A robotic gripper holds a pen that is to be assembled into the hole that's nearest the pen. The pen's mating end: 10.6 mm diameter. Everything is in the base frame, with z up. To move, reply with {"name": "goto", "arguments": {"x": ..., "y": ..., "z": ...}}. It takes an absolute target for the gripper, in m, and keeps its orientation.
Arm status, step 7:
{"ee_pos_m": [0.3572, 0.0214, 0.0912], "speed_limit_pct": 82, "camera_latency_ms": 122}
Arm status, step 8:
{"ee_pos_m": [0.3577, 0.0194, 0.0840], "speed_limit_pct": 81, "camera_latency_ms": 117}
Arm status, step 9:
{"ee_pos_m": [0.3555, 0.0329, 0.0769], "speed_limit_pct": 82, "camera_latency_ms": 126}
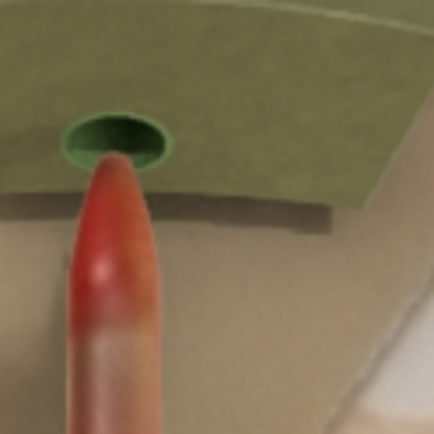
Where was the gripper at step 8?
[0.3577, 0.0194, 0.0840]
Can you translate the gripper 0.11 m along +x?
{"name": "goto", "arguments": {"x": 0.4655, "y": 0.0329, "z": 0.0769}}
